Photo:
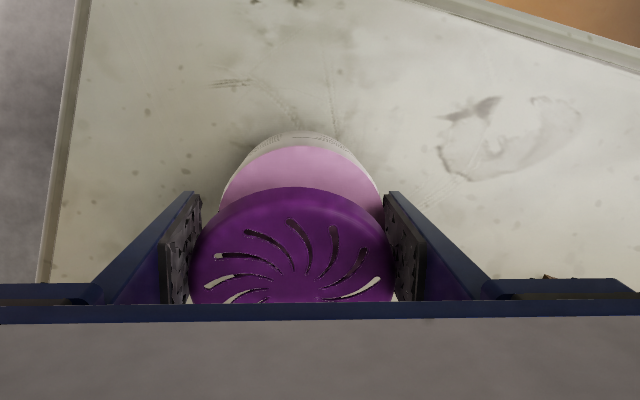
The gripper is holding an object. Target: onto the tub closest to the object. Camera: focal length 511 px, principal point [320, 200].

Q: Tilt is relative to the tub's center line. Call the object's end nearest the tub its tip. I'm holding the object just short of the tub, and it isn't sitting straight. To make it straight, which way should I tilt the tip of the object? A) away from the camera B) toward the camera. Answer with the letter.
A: A

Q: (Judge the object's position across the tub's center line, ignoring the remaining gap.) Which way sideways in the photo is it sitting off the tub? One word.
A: left

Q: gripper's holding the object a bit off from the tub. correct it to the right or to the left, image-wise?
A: to the right

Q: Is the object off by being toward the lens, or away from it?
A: Away from the lens, 8.9 mm.
